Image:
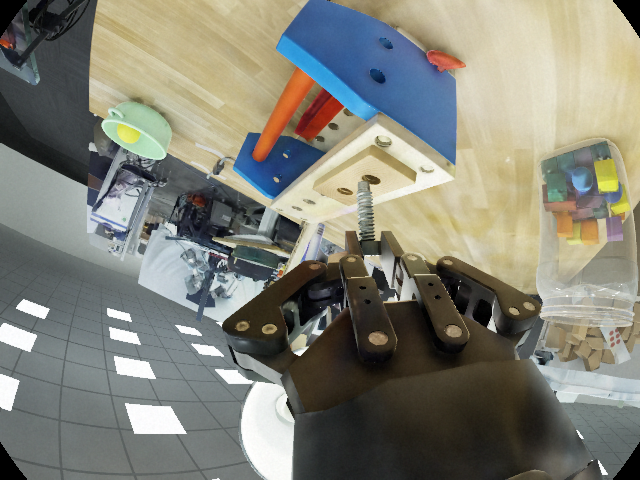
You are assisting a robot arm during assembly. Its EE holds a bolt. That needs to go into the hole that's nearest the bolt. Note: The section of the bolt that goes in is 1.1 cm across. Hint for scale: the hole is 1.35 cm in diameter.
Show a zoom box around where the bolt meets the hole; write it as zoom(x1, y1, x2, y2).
zoom(300, 150, 400, 250)
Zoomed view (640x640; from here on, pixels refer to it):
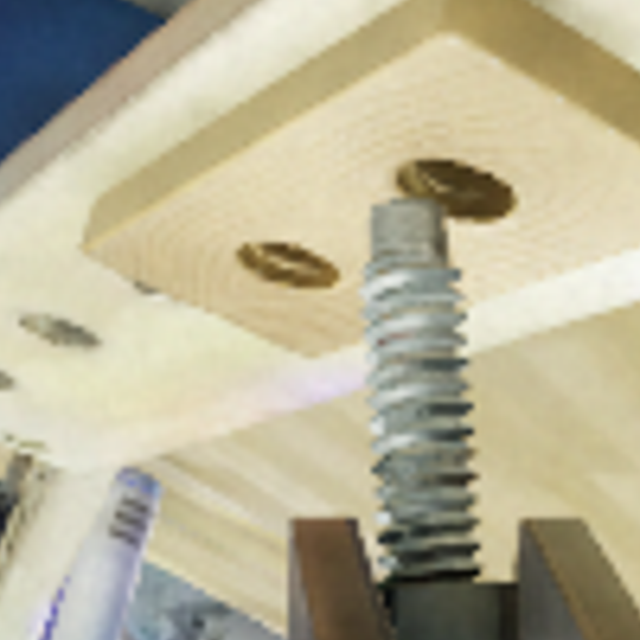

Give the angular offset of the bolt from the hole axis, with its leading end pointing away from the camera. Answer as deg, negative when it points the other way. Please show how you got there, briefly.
If it were straight, the bolt would be seen about 64° from end-on
It's seen about 72° from end-on
Its rear end leans 72 - 64 = 8° away from the camera, so its leading end points toward the camera
Answer: -8

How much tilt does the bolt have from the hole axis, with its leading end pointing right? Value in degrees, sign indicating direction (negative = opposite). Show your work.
Leading end at [405, 207]
30 mm back along its center line: [425, 478]
If it were straight, that would be at [341, 461]
The difference has a component of 86.8 px right
At about 9.59 px/mm, that's 86.8 / 9.59 = 9.1 mm
Its rear end leans asin(9.1 / 30) = 18° that way, so its leading end points left
Answer: -18

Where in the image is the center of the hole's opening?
[456, 192]

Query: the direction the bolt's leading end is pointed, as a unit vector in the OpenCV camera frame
[-0.04, -0.99, 0.10]

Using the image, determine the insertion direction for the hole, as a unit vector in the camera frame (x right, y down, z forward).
[0.27, -0.94, 0.20]

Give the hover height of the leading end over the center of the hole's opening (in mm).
3.8

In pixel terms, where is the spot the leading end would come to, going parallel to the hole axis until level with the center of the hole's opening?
[412, 177]
